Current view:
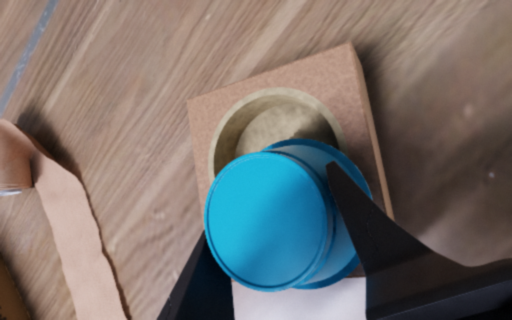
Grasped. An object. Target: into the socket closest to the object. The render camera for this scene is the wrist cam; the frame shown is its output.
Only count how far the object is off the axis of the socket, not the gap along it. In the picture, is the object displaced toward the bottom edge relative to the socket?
Yes
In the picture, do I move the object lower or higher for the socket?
Move it higher in the picture.
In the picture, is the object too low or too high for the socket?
It's too low in the picture.
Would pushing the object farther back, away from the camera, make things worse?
No
